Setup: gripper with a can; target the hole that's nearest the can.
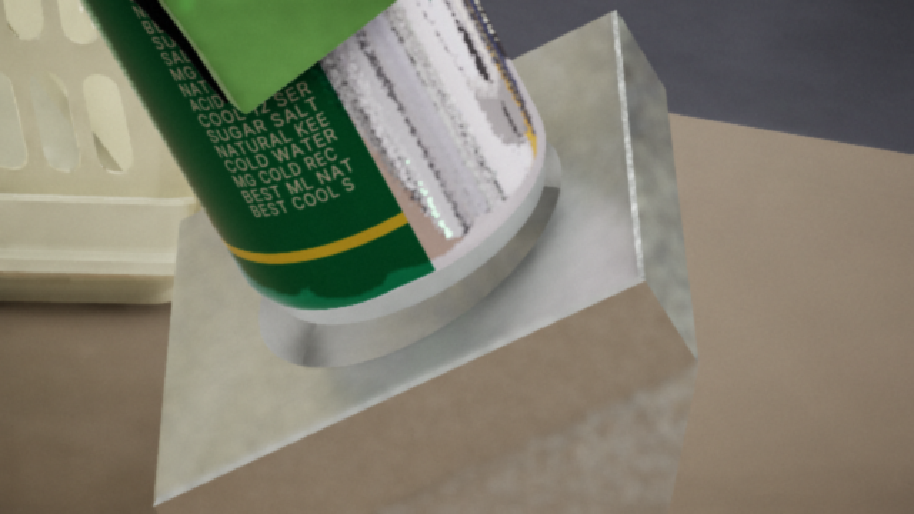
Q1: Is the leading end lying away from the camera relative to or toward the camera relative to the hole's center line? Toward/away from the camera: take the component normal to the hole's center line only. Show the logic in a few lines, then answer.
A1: Leading end at (410, 229), hole at (408, 243)
Gap along the axis ≈ 3.7 mm
Pushed straight in, it lands at (422, 246)
Its miss has a component of 10.4 px toward the camera
Scale that way ≈ 3.06 px/mm
Offset = 10.4 / 3.06 = 3.4 mm
So: toward
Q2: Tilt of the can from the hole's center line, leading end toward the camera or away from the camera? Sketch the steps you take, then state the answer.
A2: Leading end at (410, 229)
20 mm back along its center line: (354, 130)
If it were straight, that would be at (347, 137)
The difference has a component of 1.7 px away from the camera
At about 2.93 px/mm, that's 1.7 / 2.93 = 0.6 mm
Its rear end leans asin(0.6 / 20) = 2° that way, so its leading end points toward the camera
So: toward
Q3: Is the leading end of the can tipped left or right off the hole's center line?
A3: left
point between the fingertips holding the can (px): (111, 10)
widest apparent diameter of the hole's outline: 347 px
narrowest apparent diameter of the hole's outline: 169 px
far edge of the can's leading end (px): (372, 175)
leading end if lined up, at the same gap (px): (396, 227)
